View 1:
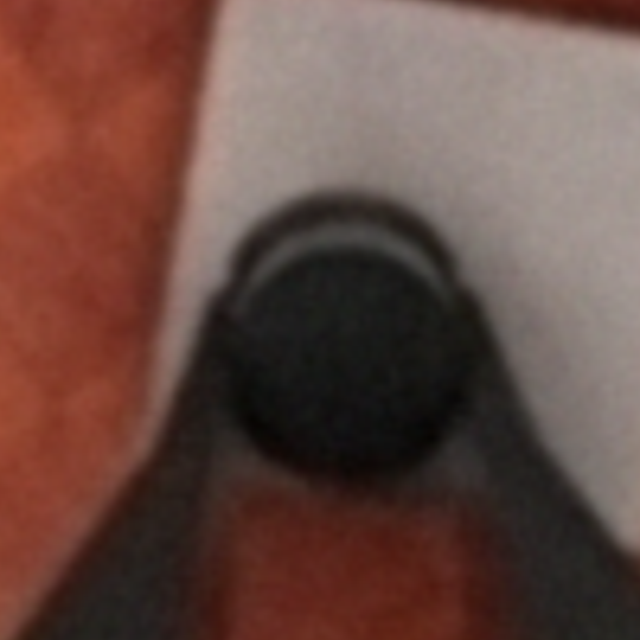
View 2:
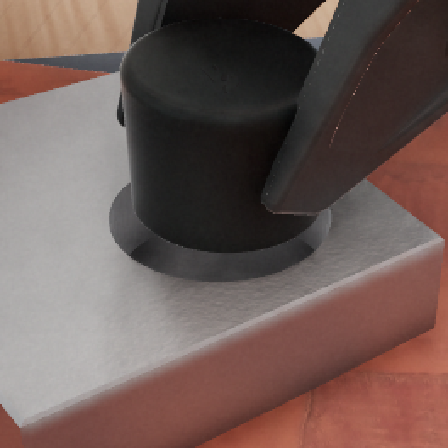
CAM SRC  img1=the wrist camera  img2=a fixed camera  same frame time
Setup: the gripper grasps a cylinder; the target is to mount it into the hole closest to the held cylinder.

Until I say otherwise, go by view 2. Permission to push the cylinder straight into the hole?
Yes. It's lined up and straight, so guide it straight in.
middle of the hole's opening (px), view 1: (342, 313)
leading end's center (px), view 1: (344, 330)
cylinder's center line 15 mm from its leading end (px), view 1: (345, 354)
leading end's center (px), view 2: (229, 198)
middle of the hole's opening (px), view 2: (222, 214)
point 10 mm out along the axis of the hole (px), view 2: (220, 160)
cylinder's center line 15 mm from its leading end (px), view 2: (227, 115)
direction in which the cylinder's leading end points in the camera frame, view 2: [-0.14, 0.78, 0.61]
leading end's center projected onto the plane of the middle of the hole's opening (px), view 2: (230, 208)
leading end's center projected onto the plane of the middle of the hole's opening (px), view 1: (344, 327)
